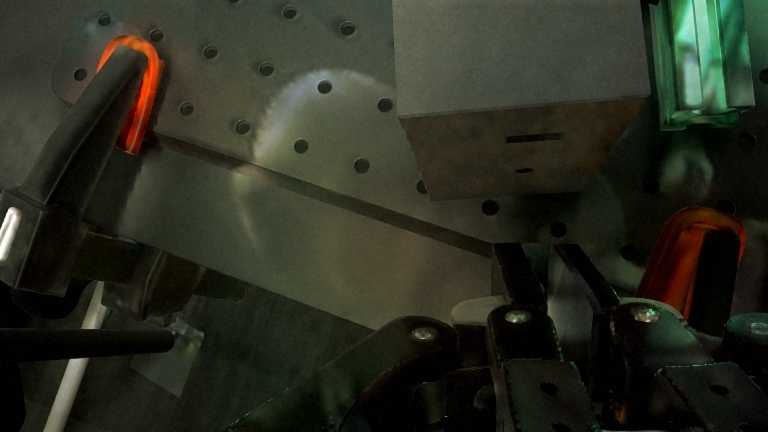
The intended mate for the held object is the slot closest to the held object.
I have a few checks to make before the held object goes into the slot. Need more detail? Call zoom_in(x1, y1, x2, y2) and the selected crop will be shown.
zoom_in(400, 60, 630, 290)
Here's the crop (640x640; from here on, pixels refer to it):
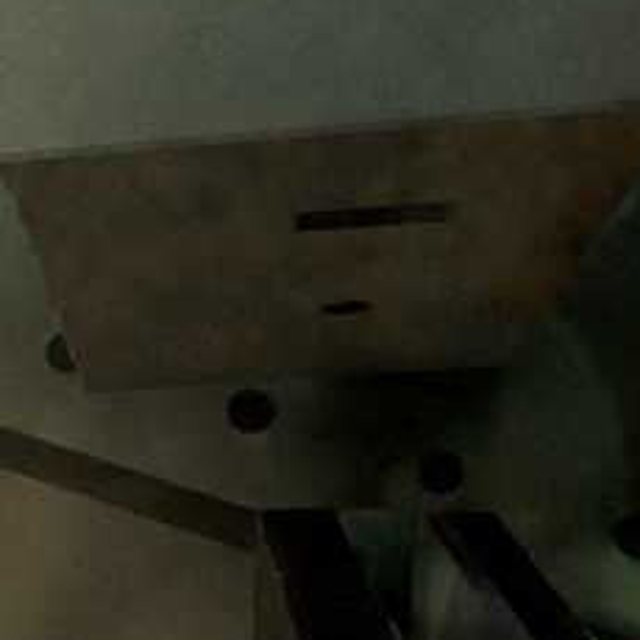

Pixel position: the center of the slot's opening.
(372, 217)

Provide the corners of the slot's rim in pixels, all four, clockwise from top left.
(299, 213), (450, 201), (442, 220), (297, 232)

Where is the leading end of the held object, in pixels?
(357, 514)

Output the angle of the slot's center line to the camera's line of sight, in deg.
74.1°

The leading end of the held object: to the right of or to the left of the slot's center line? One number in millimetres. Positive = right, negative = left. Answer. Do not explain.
-3.6

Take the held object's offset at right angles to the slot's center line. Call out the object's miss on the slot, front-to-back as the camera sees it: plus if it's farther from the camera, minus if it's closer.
+7.3 mm

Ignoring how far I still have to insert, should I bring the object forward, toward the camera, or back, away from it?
I should bring it forward.

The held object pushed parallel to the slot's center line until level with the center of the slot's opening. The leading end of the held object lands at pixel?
(335, 241)

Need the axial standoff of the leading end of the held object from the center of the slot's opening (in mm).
26.7 mm

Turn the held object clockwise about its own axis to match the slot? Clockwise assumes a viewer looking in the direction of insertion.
no

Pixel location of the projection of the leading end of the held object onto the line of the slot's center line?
(395, 501)

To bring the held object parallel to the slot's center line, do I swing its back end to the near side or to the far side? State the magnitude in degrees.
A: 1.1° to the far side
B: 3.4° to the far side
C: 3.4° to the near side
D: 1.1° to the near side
B

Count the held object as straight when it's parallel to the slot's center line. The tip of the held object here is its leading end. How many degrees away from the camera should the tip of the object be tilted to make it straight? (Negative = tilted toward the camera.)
-3.4°

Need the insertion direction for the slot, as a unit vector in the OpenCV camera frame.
[-0.04, -0.98, 0.18]
